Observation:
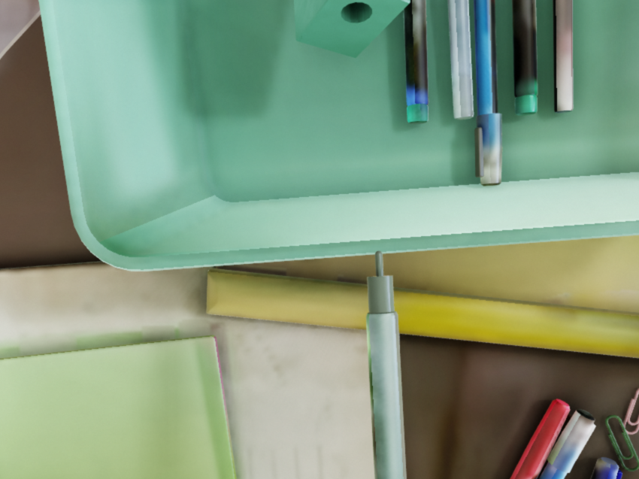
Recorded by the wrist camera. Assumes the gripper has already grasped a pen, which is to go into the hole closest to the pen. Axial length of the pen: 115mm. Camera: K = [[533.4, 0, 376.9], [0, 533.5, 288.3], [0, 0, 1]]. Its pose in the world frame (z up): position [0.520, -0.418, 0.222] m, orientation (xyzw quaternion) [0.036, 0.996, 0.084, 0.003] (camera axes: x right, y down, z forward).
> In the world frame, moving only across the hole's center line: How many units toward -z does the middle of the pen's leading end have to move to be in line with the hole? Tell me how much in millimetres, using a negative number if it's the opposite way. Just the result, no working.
4.1
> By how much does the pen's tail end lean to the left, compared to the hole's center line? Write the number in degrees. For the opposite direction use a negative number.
1
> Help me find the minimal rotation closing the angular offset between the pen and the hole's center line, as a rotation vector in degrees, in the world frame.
[10, 0, 1]
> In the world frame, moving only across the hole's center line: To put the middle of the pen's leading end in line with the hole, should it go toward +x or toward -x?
+x
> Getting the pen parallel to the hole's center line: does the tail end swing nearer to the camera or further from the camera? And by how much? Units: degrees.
10° nearer
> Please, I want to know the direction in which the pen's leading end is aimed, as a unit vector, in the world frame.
[-0.02, -0.99, -0.13]
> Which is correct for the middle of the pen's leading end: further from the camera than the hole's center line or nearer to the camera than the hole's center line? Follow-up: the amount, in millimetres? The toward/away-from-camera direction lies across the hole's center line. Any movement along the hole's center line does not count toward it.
4.3 mm nearer
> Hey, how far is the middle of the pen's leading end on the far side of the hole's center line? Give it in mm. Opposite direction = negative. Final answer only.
-4.3
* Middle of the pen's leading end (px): [378, 250]
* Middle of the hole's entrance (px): [356, 12]
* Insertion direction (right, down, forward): [-0.07, -0.99, 0.14]
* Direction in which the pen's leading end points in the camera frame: [-0.05, -1.00, -0.04]
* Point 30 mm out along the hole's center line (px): [362, 100]
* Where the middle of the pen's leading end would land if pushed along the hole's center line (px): [361, 3]
